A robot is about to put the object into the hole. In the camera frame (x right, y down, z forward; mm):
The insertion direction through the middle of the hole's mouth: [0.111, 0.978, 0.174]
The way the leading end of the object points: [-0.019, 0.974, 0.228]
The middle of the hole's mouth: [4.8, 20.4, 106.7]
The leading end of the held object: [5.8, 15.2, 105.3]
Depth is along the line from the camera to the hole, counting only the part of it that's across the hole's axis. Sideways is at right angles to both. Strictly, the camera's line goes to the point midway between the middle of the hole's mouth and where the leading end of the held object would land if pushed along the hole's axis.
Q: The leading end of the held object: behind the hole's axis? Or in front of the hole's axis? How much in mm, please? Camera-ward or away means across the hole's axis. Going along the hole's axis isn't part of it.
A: in front, 0.5 mm
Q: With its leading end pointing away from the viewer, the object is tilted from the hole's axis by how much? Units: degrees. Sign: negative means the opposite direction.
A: 3
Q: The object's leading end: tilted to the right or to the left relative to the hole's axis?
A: left
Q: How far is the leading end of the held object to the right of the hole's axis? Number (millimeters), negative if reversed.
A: 1.6
